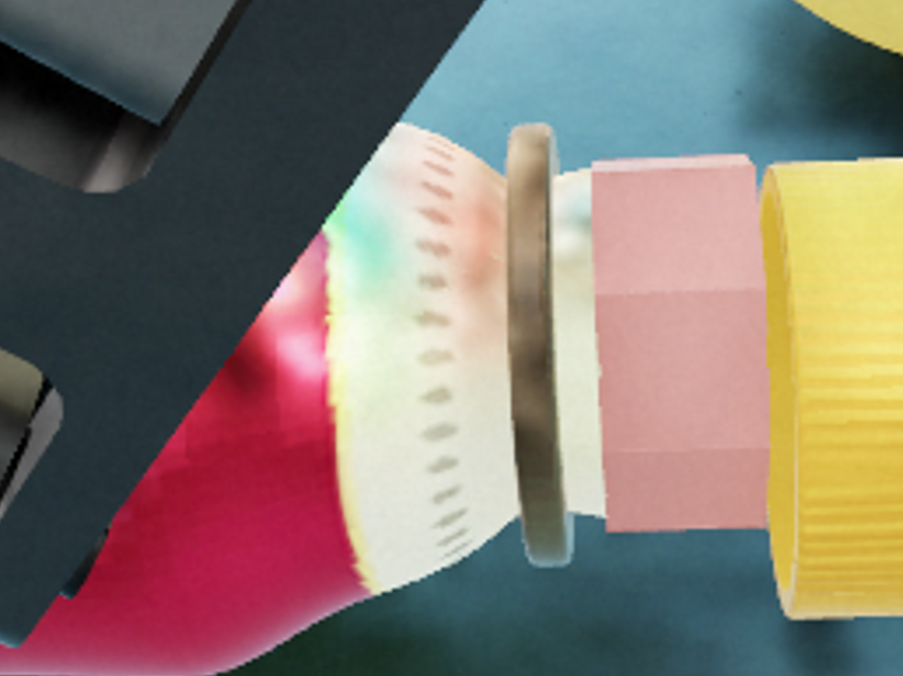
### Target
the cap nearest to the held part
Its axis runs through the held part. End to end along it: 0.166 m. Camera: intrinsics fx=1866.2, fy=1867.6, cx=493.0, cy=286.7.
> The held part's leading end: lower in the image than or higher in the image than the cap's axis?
Higher
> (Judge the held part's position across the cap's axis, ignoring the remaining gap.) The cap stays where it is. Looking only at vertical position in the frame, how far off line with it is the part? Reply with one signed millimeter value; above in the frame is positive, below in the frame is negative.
+4 mm
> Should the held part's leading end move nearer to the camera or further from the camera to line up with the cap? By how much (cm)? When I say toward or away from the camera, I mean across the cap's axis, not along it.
Unclear from this view: somewhere between 1.1 cm nearer and 0.4 cm further. I'd look again from closer, or from another side.
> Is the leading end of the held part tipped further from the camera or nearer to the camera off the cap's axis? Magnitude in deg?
Nearer, 1°
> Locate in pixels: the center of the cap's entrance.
(775, 389)
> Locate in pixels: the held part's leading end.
(755, 335)
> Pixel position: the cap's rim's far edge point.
(760, 387)
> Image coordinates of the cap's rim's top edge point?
(766, 189)
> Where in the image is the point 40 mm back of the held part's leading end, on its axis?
(277, 355)
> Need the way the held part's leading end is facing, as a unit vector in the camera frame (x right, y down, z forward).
[1.00, -0.04, -0.08]
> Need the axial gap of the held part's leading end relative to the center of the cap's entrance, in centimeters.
0.1 cm
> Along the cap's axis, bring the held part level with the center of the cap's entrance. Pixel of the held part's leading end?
(771, 335)
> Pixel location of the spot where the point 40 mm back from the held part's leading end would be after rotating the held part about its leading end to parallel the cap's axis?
(276, 353)
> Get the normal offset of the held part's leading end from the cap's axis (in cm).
0.5 cm
